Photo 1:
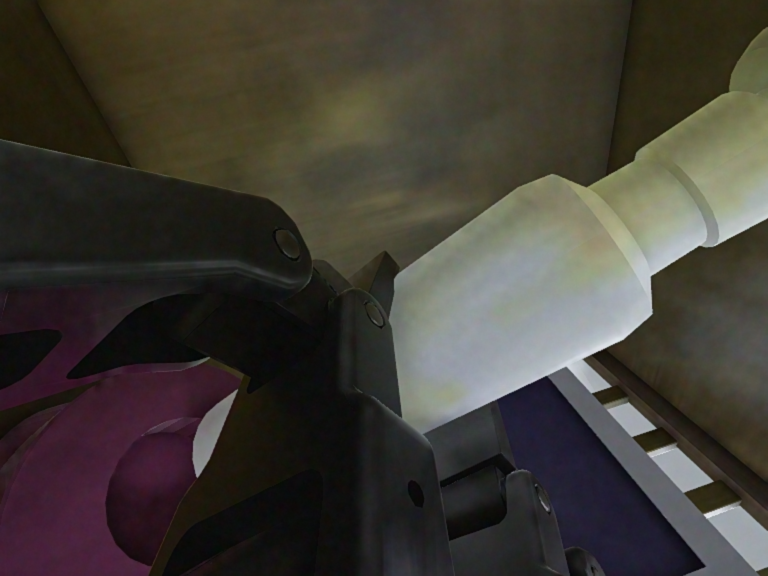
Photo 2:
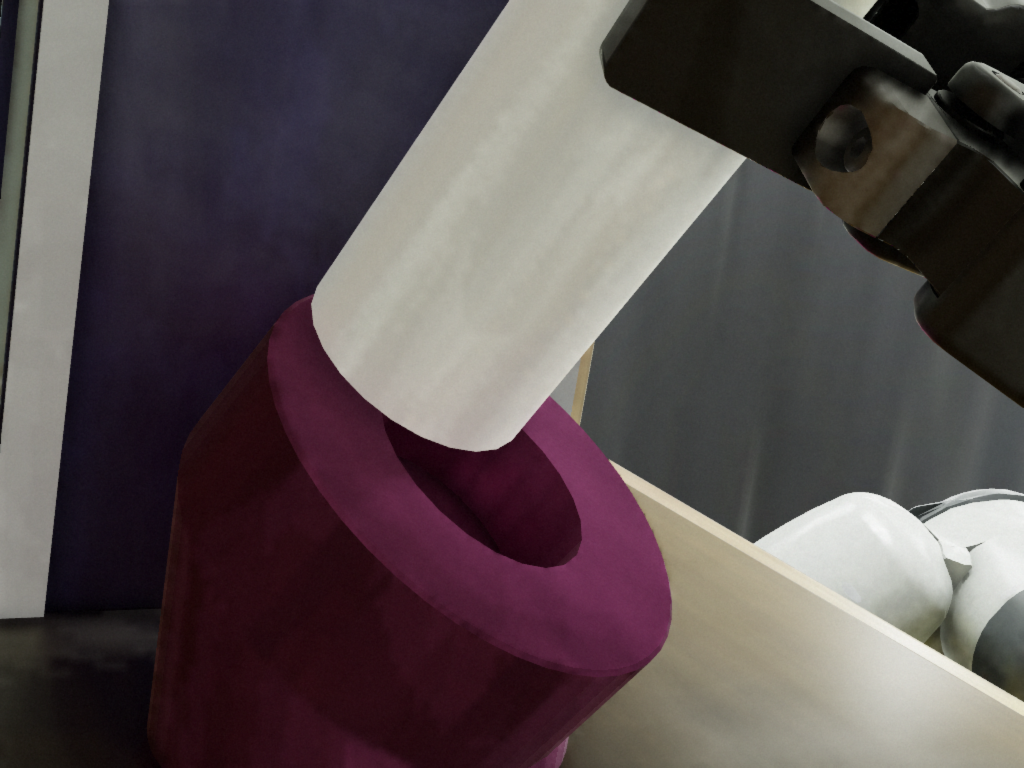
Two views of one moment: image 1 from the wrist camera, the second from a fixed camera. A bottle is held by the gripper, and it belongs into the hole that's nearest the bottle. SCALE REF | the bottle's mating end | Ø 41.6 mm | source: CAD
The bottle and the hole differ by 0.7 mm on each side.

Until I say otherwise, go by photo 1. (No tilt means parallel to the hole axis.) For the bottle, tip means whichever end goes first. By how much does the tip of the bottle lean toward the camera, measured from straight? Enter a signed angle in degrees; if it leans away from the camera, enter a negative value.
2°

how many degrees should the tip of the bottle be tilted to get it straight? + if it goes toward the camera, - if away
-2°

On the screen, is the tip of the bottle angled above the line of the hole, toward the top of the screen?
No

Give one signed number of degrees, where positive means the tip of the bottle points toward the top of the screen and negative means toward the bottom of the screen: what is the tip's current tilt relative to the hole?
-5

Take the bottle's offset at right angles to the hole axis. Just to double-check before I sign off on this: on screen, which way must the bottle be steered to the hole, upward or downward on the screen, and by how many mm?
Downward, 2.5 mm

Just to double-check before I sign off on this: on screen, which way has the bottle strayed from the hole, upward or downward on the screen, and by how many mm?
Upward, 2.5 mm

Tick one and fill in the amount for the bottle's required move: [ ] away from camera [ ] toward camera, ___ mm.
Toward camera, 20.2 mm

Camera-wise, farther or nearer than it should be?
Farther
